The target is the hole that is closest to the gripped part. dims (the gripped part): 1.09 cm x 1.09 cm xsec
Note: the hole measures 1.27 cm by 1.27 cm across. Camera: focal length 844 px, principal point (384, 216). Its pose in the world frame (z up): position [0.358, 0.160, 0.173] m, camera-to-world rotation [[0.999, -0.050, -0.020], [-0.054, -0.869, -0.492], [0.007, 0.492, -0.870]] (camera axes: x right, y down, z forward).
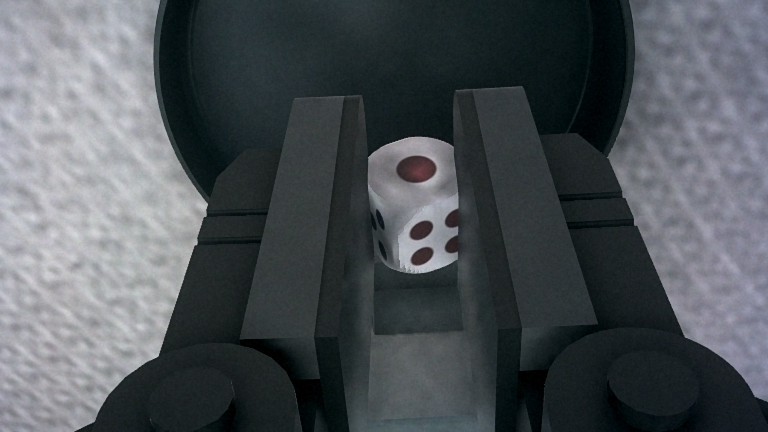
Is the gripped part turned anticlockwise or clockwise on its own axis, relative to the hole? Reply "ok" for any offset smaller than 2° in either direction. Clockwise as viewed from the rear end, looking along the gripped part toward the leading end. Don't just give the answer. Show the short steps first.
Across its leading end, its midline runs from (375, 253) to (460, 223)
Matched to the hole, that would run from (371, 240) to (465, 235)
So it's rolled about 21° anticlockwise
=> Anticlockwise

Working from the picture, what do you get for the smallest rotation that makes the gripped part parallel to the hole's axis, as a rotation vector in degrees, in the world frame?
[1, 0, 0]

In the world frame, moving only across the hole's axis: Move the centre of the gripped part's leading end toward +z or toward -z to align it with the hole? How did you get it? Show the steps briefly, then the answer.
Move to the right ≈ -0.4 mm, along [1.00, -0.01, 0.03]
Move away from the viewer ≈ 6.9 mm, along [0.03, 0.30, -0.95]
z: -0.4 × 0.03 + 6.9 × -0.95 = -6.6 mm
=> -z

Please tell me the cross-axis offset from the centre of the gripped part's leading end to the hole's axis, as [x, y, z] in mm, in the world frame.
[-0.2, 2.1, -6.6]

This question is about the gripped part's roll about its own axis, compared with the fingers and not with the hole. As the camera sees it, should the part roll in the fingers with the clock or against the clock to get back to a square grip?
with the clock

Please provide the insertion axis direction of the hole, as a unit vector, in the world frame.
[0.00, -0.95, -0.30]

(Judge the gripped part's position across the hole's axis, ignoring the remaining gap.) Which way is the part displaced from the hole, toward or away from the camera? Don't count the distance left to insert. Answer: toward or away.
toward

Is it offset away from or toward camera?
Toward

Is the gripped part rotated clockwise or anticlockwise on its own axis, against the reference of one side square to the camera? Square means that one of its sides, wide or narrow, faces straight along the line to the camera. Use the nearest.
Anticlockwise
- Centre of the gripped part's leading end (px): (418, 238)
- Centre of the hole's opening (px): (417, 295)
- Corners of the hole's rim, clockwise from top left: (370, 262), (458, 257), (468, 330), (373, 335)
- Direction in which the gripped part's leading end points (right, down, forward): [0.05, 0.69, 0.72]
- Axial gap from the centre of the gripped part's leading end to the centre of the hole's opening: 19.7 mm
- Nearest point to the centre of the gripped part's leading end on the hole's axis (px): (414, 196)
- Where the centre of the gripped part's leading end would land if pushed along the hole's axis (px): (421, 336)
